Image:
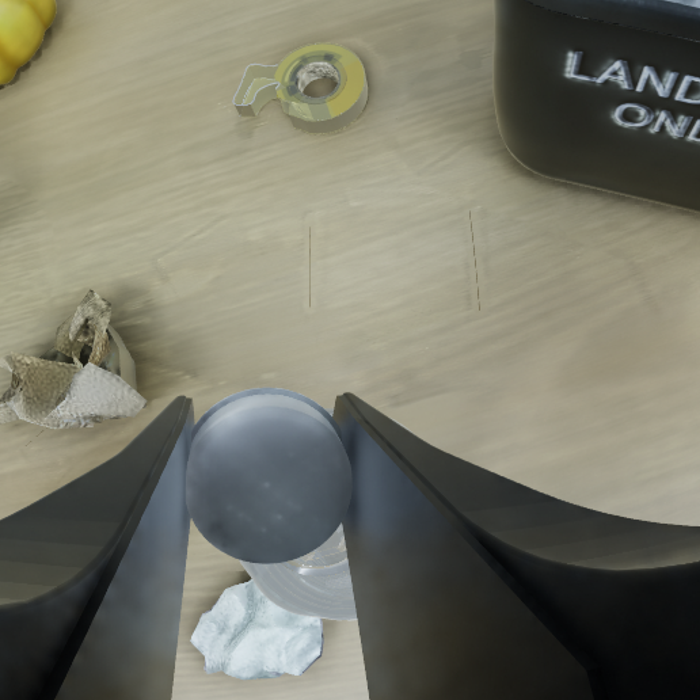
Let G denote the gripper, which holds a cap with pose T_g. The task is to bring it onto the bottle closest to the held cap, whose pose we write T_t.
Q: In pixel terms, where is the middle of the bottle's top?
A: [312, 513]
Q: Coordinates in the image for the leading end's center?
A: [265, 468]
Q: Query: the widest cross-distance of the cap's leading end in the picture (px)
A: 168 px
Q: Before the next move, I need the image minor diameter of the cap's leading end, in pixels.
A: 157 px
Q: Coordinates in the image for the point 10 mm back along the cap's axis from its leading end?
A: [268, 485]
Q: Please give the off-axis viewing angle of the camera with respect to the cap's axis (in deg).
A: 16°
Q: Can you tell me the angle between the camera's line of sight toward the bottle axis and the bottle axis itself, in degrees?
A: 9°
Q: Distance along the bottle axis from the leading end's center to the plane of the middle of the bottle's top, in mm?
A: Can't tell exactly from nearly end-on: about 26 to 43 mm. A side view would settle it.
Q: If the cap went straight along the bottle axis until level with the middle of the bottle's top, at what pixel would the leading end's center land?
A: [304, 480]
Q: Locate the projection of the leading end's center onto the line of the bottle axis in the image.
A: [275, 512]
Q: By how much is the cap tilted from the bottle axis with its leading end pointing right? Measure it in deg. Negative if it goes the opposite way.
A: -14
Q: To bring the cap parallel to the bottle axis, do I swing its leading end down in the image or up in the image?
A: down
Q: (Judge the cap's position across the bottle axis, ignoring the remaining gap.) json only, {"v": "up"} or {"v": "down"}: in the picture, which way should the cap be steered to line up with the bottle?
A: {"v": "down"}
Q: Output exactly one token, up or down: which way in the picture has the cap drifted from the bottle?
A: up
